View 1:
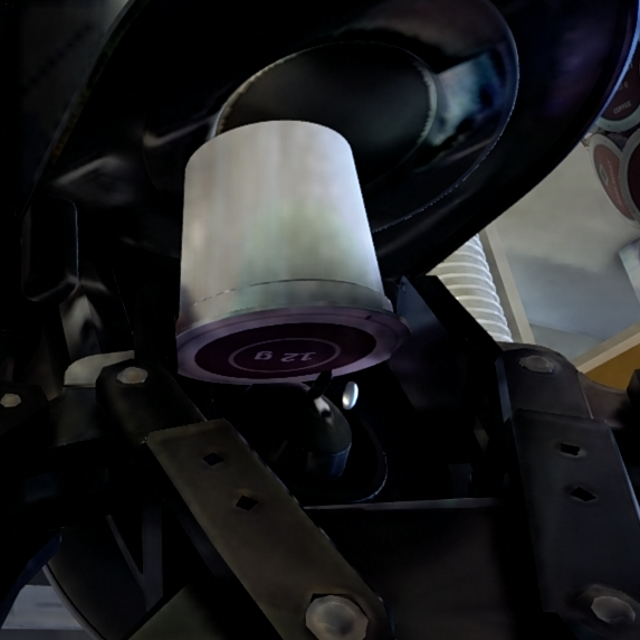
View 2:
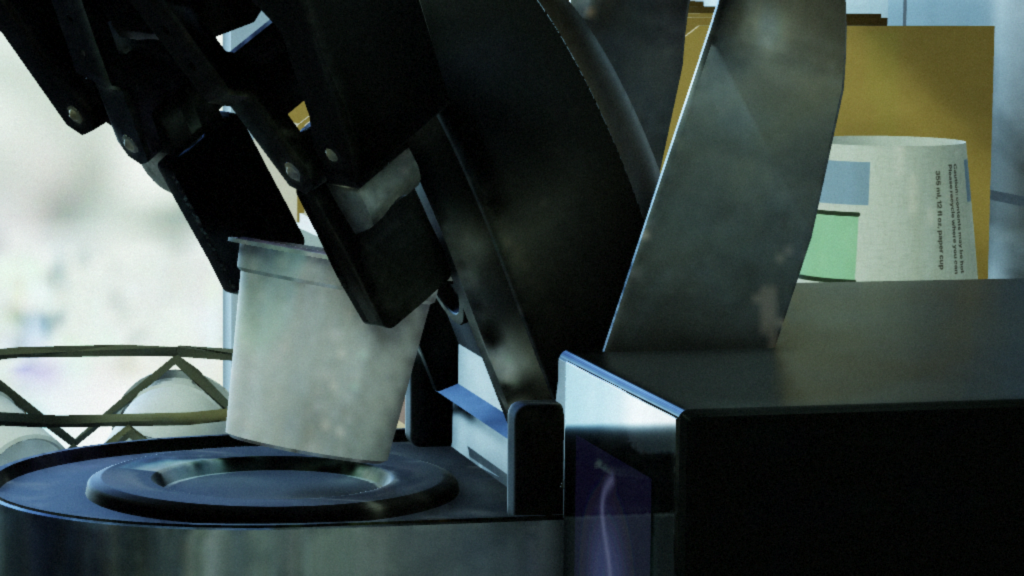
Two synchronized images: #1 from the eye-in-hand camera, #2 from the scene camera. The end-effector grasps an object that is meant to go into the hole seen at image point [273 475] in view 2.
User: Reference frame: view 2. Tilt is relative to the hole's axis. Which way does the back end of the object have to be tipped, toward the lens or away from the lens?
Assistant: Toward the lens
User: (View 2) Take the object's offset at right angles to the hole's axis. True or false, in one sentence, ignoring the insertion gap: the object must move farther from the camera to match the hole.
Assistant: True, it must move farther from the camera.
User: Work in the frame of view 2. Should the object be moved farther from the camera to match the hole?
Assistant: Yes
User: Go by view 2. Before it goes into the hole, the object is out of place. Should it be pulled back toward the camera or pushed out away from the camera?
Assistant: Pushed out
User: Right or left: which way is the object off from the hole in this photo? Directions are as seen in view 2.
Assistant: It's off to the right.
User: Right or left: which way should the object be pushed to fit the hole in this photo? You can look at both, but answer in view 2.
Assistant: It should be pushed to the left.
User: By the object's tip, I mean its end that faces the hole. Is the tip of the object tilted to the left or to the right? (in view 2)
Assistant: The tip is tilted to the left.
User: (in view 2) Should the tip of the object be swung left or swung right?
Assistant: It should be swung right.
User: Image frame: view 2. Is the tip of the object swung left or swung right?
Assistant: It's swung left.
